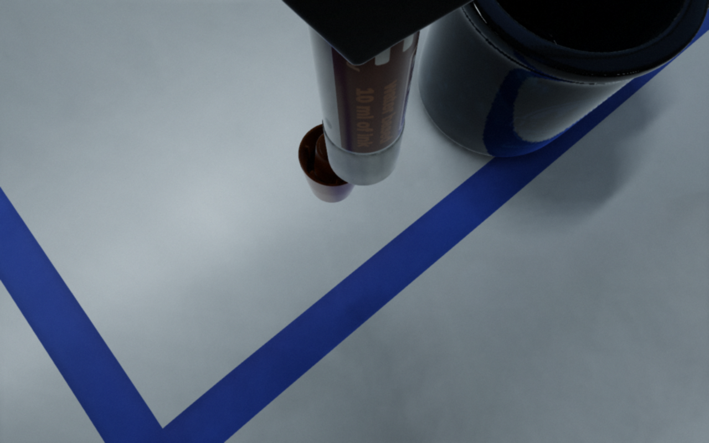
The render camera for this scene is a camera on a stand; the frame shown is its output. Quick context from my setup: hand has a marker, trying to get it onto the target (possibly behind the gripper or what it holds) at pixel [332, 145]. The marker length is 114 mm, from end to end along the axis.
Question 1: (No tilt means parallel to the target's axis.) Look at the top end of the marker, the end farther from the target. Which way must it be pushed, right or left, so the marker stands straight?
Right
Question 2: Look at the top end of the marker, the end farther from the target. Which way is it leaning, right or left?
Left
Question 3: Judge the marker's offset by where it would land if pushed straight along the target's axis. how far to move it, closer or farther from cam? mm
farther, 2.7 mm
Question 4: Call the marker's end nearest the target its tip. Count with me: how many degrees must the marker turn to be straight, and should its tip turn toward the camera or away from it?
4 degrees, away from the camera.
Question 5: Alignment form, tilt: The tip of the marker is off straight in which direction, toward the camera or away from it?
The tip is off straight by 4° toward the camera.
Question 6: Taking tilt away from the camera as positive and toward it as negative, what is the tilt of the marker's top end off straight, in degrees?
+4°
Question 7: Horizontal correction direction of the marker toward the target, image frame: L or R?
L
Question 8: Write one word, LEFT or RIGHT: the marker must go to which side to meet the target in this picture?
LEFT
